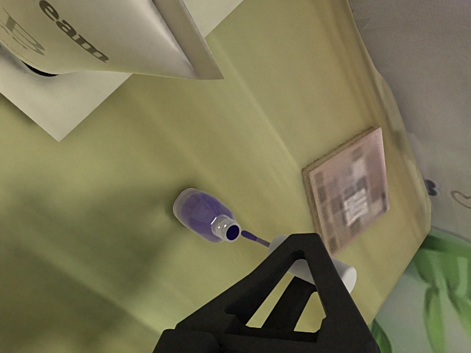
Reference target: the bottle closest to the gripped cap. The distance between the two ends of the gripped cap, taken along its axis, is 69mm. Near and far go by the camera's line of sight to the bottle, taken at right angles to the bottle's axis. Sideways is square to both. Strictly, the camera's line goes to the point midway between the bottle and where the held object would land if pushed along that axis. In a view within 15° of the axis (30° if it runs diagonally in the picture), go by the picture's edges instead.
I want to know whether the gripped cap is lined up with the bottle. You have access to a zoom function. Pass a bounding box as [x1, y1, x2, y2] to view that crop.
[200, 190, 300, 290]
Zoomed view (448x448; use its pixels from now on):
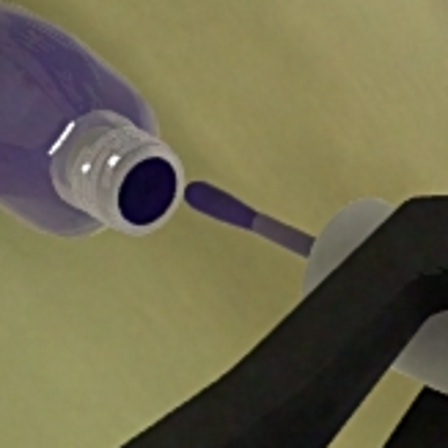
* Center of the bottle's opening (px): (148, 191)
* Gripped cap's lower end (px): (191, 191)
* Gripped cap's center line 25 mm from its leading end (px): (334, 258)
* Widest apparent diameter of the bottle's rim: 71 px
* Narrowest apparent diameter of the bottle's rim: 53 px
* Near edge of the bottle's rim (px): (124, 177)
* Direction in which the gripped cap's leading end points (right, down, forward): [-0.66, -0.20, 0.72]
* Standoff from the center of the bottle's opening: 0.3 mm
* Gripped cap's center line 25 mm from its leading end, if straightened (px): (315, 265)
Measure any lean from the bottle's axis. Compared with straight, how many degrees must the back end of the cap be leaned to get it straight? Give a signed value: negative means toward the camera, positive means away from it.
-5.8°
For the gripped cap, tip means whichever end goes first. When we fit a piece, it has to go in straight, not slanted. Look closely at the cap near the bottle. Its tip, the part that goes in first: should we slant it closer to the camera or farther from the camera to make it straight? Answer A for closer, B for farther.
B
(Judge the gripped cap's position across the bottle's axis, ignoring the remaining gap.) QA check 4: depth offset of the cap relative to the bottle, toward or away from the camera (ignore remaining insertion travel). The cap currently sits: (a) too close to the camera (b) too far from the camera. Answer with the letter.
b
